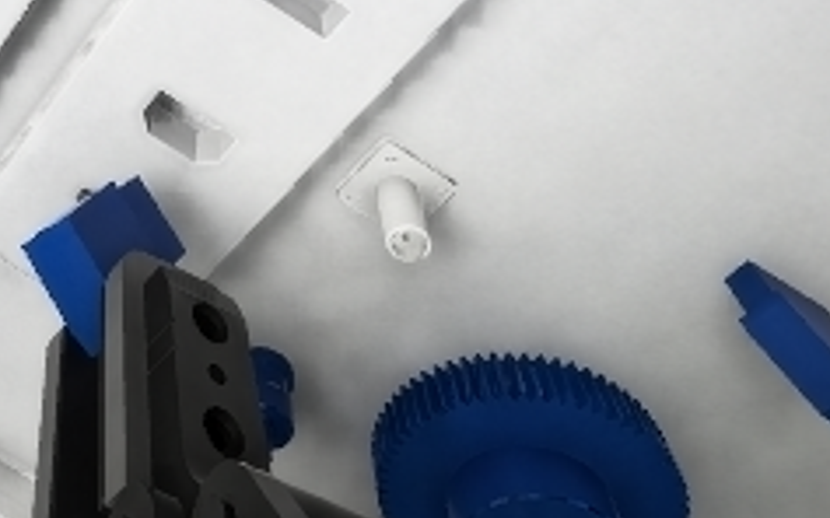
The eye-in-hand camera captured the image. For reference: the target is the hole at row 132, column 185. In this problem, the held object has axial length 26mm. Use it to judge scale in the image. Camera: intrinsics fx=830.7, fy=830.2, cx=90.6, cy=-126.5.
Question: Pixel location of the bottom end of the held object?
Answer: (147, 221)
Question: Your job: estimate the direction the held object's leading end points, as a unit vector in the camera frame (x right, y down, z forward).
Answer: [0.51, -0.06, 0.86]
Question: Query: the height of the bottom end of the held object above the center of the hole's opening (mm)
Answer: 13.5
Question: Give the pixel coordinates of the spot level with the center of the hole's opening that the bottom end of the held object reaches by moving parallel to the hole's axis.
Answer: (155, 176)
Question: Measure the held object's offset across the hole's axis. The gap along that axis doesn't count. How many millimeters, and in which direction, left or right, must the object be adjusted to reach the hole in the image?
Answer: 4.7 mm, right
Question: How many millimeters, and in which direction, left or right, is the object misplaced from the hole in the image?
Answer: 4.7 mm, left
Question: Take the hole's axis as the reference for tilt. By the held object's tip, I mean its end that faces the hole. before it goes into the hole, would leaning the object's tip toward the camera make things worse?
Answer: no
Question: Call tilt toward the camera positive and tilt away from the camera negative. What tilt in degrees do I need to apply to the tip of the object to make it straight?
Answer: +11°
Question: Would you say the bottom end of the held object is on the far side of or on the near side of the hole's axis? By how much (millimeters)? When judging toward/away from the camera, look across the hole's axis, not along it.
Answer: 12.1 mm to the far side
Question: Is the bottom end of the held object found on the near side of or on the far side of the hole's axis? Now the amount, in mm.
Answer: 12.1 mm to the far side
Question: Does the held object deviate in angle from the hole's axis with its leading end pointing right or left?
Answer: Right
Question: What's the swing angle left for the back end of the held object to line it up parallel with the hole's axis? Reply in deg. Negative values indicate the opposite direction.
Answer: -21
